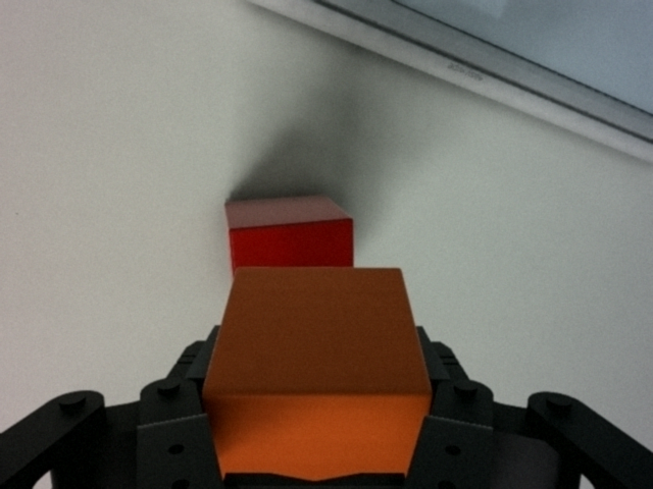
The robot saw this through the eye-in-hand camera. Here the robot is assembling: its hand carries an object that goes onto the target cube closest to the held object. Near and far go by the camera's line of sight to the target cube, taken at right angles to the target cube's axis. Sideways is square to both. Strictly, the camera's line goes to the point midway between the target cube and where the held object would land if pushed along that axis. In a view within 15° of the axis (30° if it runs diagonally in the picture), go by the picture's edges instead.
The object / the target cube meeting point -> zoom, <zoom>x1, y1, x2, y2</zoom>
<zoom>100, 119, 470, 489</zoom>
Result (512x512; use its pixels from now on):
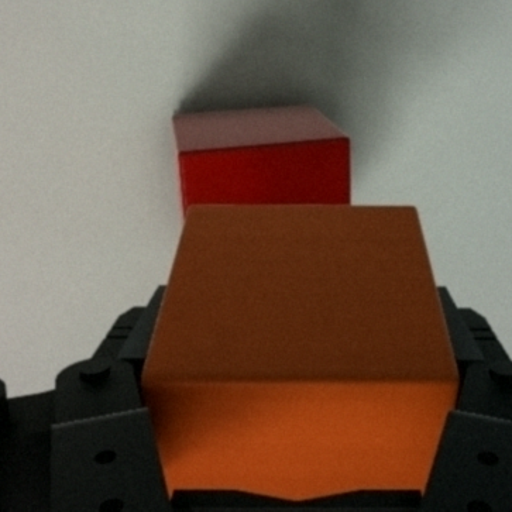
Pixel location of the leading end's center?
(302, 290)
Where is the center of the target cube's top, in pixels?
(270, 226)
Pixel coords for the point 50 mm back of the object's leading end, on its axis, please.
(300, 480)
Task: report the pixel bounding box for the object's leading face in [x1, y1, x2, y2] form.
[187, 202, 417, 365]
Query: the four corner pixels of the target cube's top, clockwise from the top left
(177, 152), (351, 137), (352, 290), (191, 312)
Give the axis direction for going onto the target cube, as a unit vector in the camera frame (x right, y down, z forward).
[-0.23, -0.29, 0.93]
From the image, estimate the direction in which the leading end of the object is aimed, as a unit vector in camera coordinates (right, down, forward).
[-0.01, -0.51, 0.86]
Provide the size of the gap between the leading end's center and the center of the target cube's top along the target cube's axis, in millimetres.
42.6 mm
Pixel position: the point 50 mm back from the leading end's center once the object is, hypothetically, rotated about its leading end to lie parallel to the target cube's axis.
(367, 425)
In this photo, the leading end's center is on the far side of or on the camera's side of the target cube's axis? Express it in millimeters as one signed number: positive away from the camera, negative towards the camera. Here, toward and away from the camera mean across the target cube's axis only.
-0.2
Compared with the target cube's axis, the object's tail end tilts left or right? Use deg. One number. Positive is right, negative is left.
-17
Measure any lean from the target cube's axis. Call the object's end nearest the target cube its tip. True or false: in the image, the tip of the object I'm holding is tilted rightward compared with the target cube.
True
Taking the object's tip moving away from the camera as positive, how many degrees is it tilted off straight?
-8°
